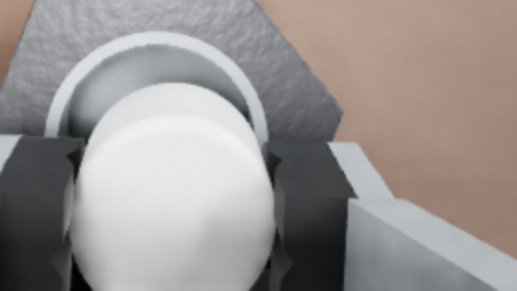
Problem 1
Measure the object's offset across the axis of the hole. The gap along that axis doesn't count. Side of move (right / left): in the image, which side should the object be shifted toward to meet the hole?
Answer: Left

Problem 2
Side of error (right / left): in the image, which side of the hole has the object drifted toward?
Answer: Right

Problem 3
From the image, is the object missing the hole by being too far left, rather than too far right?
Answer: No

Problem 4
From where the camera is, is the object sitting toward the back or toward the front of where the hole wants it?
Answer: back
